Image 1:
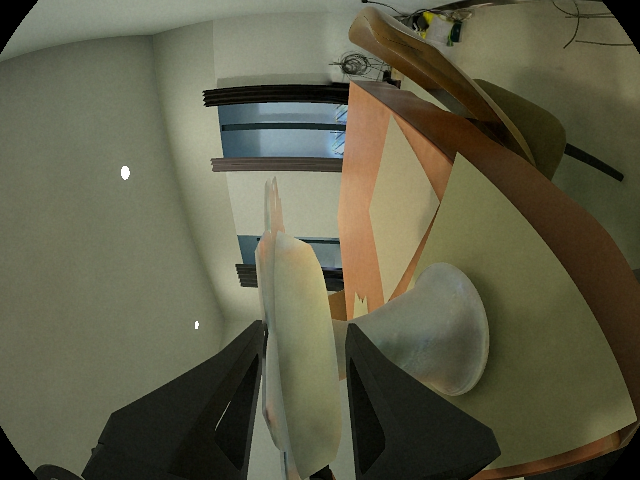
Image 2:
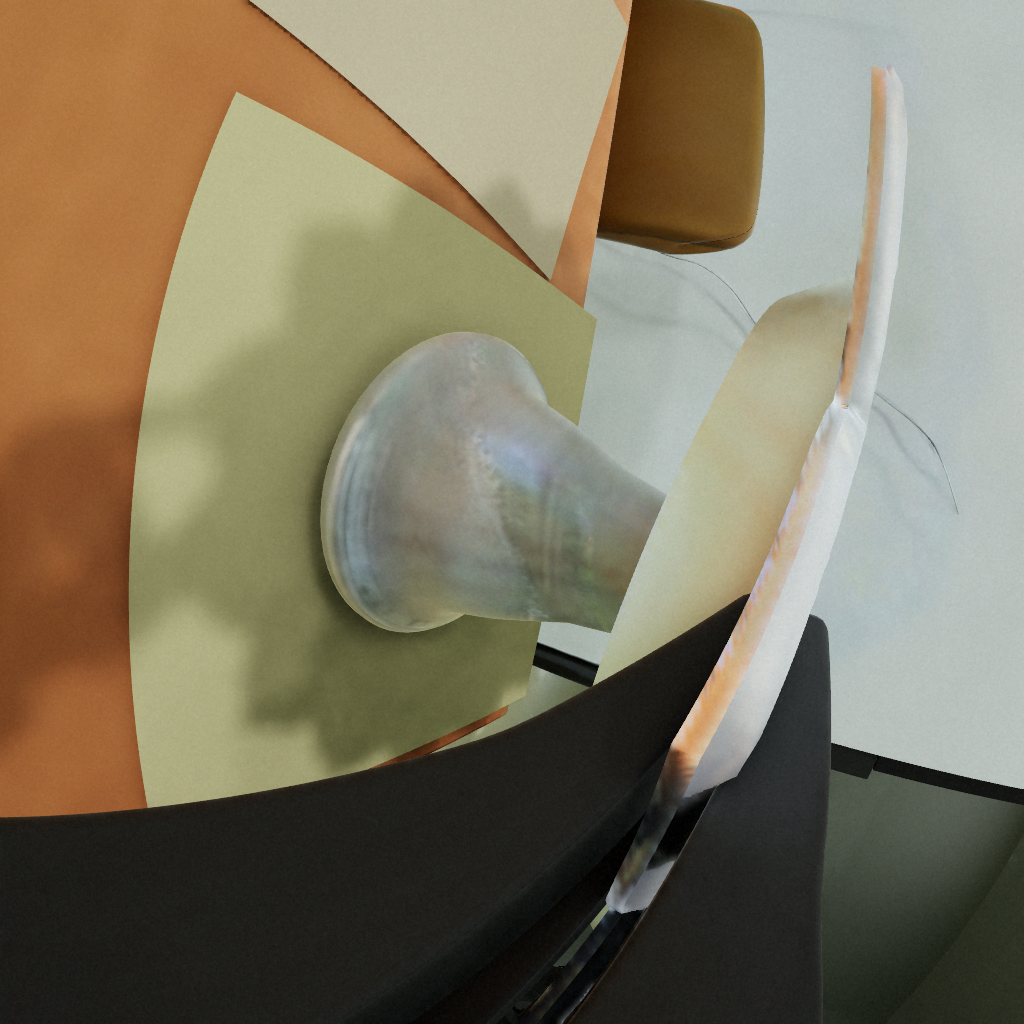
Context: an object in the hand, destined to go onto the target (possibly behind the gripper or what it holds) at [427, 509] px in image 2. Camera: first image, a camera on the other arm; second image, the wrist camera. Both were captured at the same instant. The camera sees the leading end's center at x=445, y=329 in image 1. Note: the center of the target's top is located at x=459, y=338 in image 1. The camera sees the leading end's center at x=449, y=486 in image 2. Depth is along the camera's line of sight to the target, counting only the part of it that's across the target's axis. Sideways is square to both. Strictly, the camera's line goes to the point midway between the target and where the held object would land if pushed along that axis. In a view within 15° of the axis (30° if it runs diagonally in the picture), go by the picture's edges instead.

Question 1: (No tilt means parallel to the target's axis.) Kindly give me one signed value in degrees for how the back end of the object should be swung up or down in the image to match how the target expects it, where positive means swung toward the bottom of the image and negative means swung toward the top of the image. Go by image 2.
-7°
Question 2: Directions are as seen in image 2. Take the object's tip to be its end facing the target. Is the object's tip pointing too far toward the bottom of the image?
No
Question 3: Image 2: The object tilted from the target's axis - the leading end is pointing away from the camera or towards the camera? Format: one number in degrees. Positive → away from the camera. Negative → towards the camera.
1
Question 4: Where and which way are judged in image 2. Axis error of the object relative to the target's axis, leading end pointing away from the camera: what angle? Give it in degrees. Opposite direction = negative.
1
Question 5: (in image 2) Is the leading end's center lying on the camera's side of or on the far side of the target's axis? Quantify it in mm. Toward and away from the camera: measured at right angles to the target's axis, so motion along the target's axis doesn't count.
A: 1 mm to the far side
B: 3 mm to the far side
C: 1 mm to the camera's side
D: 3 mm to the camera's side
D
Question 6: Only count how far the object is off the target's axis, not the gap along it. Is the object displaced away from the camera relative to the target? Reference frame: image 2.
No
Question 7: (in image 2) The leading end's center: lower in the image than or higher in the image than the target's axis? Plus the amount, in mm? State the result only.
13 mm higher
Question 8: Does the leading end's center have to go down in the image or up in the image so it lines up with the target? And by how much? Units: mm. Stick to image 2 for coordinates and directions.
13 mm down
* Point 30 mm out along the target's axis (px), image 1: x=434, y=341
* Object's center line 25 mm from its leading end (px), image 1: x=425, y=334
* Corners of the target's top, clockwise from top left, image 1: x=456, y=150, x=637, y=421, x=428, y=474, x=397, y=307
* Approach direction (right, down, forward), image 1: [1.00, 0.03, 0.04]
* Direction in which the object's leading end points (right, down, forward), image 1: [0.99, -0.07, 0.11]
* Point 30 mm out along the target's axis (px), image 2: x=476, y=523
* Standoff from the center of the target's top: 12 mm
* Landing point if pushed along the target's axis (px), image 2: x=430, y=482
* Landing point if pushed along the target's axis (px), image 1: x=455, y=328
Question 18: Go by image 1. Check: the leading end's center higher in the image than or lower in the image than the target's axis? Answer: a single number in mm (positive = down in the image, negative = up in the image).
-11
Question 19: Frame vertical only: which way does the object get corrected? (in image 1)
Toward the bottom
